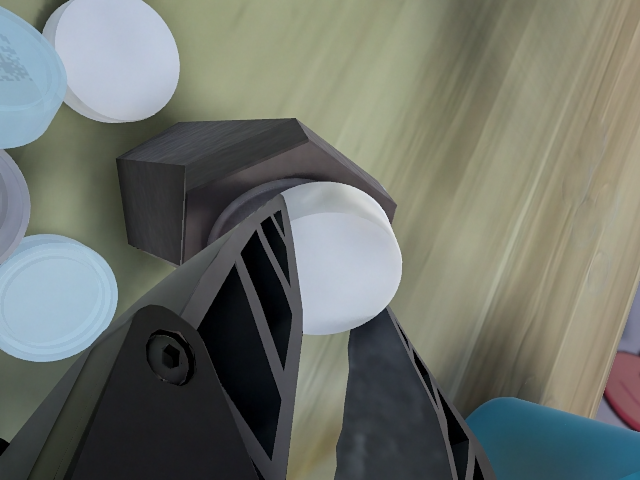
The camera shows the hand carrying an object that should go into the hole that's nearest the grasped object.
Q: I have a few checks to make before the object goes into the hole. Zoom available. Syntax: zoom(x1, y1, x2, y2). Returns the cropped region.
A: zoom(100, 0, 460, 360)
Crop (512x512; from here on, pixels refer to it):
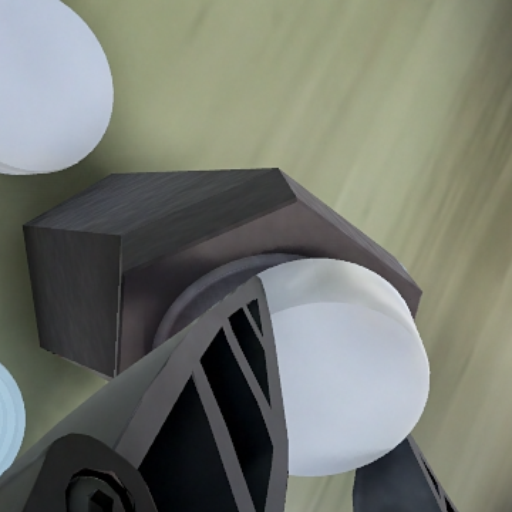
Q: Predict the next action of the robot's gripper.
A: Tilt the object's back end 8° right, pivoting on its leading end. Shift the object 7.1 mm left and 2.0 mm to the far side. Then guide it straight in.
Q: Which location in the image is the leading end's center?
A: (312, 349)
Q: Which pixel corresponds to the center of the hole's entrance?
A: (269, 360)
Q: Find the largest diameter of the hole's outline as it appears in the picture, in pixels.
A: 215
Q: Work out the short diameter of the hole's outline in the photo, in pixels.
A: 178
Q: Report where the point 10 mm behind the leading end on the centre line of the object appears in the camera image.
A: (319, 388)
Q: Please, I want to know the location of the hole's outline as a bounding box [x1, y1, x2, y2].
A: [160, 262, 371, 445]
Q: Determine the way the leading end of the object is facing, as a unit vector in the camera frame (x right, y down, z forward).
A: [-0.10, -0.56, 0.82]
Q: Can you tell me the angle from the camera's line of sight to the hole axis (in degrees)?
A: 34
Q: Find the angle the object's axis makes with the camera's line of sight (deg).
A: 35
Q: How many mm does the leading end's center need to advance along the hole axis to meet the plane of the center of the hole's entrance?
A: 4.5 mm
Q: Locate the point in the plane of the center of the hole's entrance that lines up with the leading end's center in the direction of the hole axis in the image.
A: (306, 335)
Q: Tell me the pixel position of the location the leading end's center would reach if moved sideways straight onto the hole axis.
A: (274, 375)
